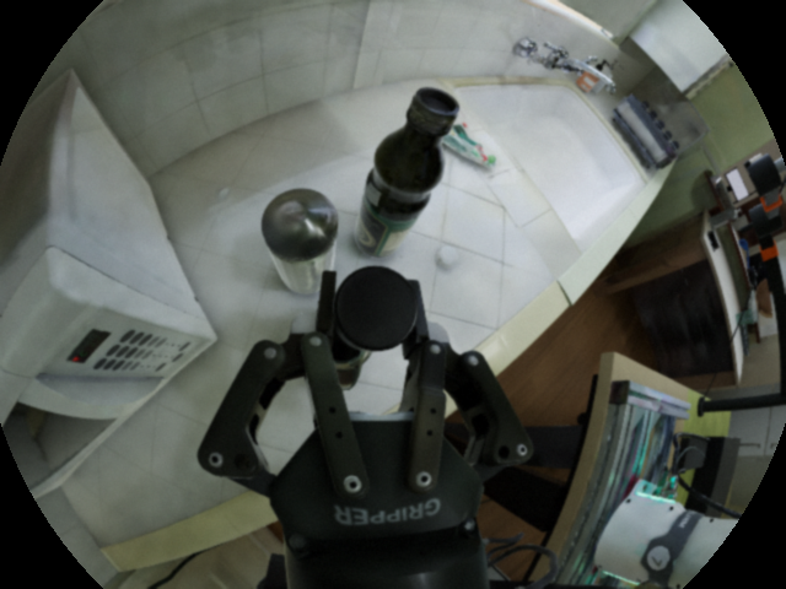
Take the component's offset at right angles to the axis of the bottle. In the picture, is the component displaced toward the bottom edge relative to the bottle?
No
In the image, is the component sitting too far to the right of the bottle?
Yes
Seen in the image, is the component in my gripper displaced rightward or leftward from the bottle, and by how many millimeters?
Rightward, 12.6 mm
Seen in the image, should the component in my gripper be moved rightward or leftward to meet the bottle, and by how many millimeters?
Leftward, 12.6 mm
